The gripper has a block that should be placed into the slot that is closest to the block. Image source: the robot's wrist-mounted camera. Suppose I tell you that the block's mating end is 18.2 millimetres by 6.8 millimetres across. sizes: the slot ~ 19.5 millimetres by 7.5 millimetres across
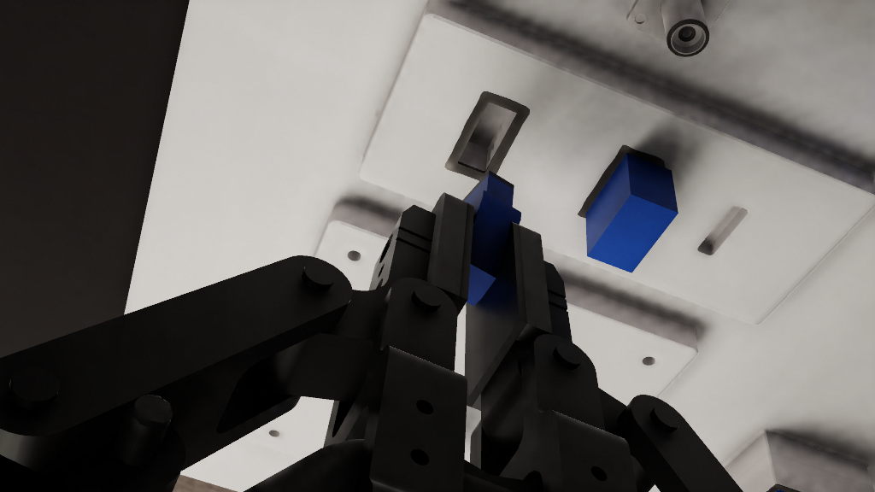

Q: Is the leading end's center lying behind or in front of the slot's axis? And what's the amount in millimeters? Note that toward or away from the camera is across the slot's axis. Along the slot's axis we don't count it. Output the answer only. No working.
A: behind, 5 mm
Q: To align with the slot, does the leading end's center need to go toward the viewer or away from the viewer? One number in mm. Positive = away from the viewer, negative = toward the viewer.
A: -5
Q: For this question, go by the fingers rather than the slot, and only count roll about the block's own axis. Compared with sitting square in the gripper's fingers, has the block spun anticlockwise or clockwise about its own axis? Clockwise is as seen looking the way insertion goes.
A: clockwise
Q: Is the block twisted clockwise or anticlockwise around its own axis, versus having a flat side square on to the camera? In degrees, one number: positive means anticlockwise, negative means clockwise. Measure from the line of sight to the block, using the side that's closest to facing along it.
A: -28
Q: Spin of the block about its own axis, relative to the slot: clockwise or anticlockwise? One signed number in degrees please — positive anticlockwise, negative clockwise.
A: -11
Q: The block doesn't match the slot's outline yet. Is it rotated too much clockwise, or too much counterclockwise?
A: It's rotated too much clockwise.
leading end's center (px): [478, 203]
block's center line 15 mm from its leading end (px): [472, 247]
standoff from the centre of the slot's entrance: 18 mm
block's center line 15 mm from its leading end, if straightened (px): [473, 247]
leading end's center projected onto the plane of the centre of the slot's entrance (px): [484, 155]
